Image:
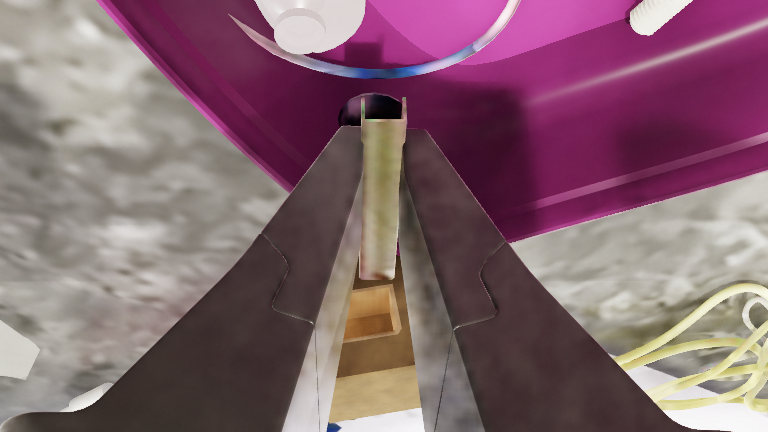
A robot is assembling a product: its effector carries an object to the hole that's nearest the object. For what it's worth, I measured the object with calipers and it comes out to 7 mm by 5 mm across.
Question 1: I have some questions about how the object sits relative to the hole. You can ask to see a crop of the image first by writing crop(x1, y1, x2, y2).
crop(230, 160, 460, 390)
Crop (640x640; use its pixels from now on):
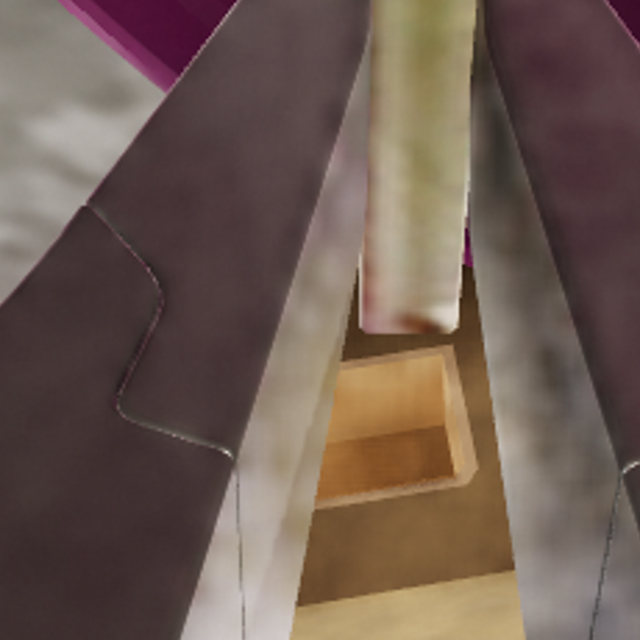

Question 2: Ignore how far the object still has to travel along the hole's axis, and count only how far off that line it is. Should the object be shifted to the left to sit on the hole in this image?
Yes

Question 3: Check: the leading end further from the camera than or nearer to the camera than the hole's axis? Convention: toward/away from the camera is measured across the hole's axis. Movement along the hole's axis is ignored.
Further

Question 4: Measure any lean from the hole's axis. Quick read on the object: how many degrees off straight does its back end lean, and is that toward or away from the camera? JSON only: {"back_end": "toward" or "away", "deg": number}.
{"back_end": "toward", "deg": 2.4}

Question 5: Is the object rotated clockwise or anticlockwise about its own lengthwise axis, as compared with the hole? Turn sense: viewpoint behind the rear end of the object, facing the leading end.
Clockwise

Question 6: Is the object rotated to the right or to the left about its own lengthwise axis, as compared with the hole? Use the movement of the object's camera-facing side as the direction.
Left
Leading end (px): (408, 302)
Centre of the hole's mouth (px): (371, 427)
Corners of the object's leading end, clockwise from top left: (359, 273), (455, 273), (457, 333), (359, 333)
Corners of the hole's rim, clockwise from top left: (277, 380), (442, 354), (467, 475), (297, 503)
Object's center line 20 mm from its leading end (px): (415, 146)
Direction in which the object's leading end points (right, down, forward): [-0.03, 0.56, 0.83]
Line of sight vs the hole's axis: 30.1°

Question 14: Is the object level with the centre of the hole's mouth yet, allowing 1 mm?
No
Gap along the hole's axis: 7.6 mm
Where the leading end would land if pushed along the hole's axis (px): (411, 358)
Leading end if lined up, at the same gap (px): (367, 373)
